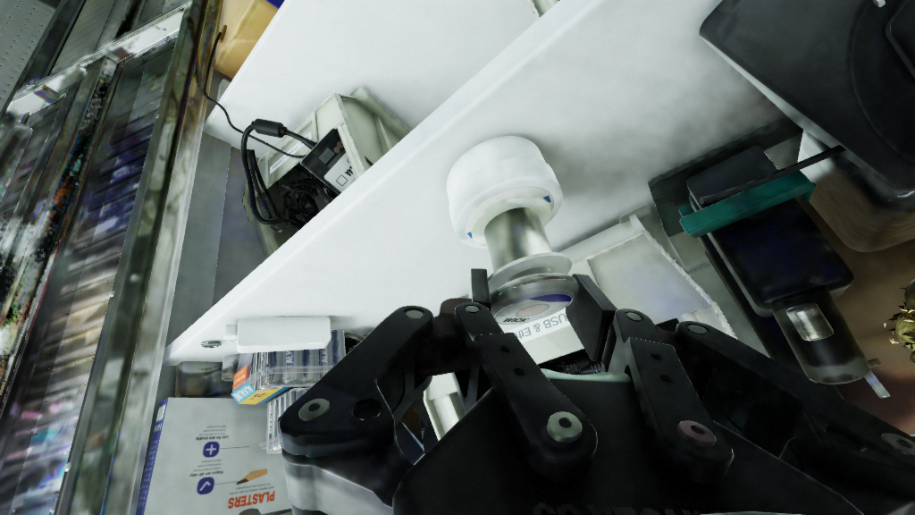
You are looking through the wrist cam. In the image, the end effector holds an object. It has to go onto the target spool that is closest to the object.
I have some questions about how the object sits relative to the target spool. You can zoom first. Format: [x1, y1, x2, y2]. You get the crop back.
[410, 170, 620, 380]
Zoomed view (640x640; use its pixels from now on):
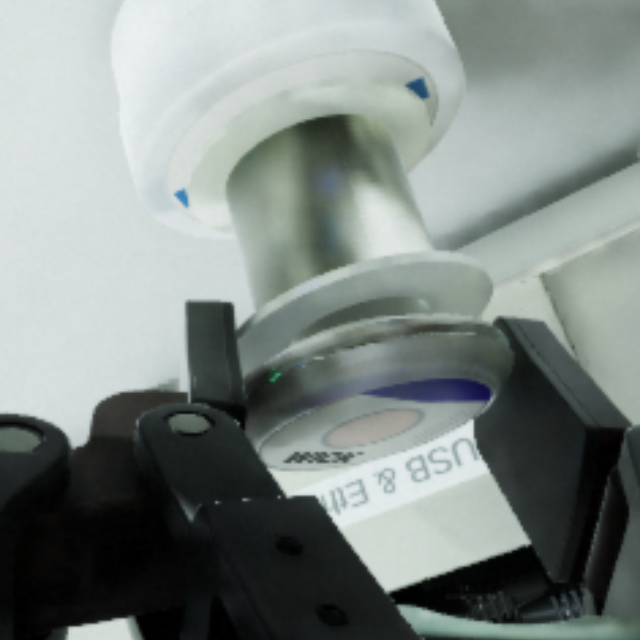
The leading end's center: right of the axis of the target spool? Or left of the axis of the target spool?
Left
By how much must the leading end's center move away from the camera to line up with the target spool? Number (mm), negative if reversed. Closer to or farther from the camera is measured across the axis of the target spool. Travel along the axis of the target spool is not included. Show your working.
Leading end at (350, 357), target spool at (360, 334)
Gap along the axis ≈ 5.3 mm
Pushed straight on, it lands at (340, 325)
Its miss has a component of 14.2 px toward the camera
Scale that way ≈ 2.39 px/mm
Offset = 14.2 / 2.39 = 5.9 mm
So: 5.9
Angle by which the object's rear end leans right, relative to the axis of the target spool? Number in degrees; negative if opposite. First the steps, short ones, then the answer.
Leading end at (350, 357)
10 mm back along its center line: (370, 420)
If it were straight, that would be at (370, 419)
The difference has a component of 0.4 px left
At about 7.02 px/mm, that's 0.4 / 7.02 = 0.1 mm
Its rear end leans asin(0.1 / 10) = 1° that way, so its leading end points right
So: -1
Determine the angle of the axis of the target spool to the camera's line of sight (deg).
69
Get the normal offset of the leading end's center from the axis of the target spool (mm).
6.4
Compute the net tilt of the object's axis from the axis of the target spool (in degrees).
0
